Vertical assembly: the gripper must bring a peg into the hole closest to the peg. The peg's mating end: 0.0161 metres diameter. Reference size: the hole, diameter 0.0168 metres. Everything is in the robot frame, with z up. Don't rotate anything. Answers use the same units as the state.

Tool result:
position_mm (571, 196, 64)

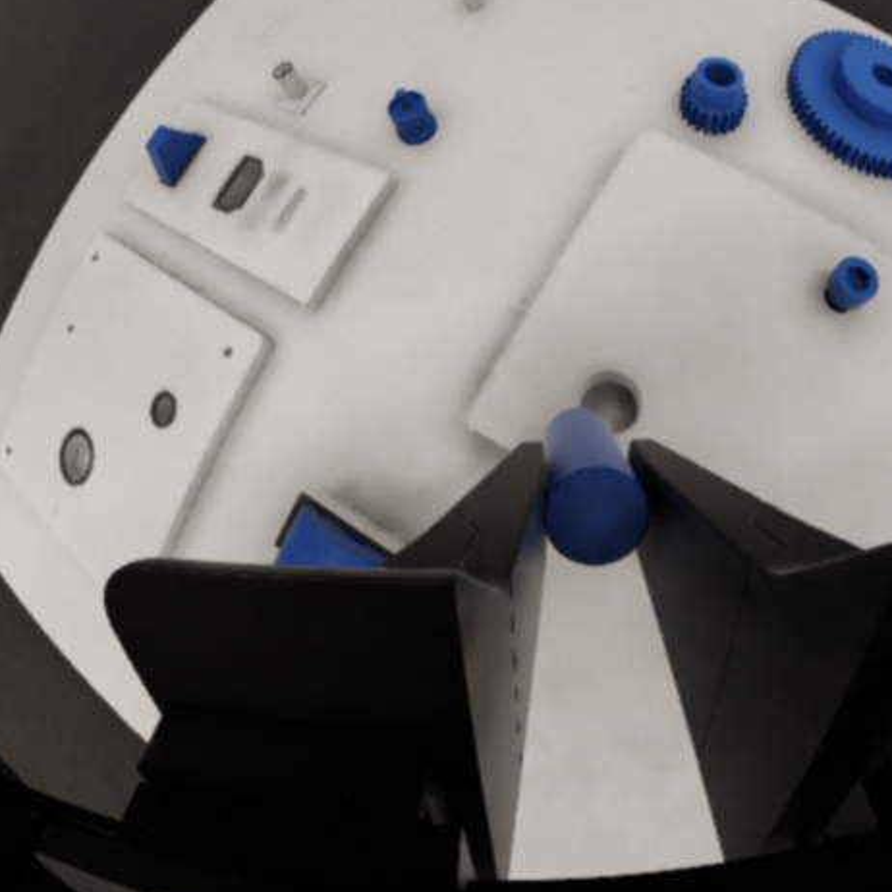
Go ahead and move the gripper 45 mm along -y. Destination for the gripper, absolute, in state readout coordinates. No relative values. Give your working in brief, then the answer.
Now at (571, 196, 64)
Move by (0, -45, 0)
x: 571 + 0 = 571
y: 196 - 45 = 151
z: 64 + 0 = 64
Answer: (571, 151, 64)
